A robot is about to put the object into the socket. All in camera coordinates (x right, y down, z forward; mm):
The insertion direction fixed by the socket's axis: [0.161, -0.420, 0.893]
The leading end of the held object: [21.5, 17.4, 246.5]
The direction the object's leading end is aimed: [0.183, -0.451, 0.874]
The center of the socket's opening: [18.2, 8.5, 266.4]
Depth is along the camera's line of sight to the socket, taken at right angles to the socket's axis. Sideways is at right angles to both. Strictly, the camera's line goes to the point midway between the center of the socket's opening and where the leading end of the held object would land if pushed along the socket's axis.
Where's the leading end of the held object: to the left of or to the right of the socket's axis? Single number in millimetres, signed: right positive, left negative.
+6.7
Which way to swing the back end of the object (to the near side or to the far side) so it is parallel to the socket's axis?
near side
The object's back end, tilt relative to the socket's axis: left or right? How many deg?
left, 1.0°
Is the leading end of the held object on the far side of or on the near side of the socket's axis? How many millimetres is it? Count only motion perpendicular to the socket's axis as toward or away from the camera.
near side, 1.3 mm
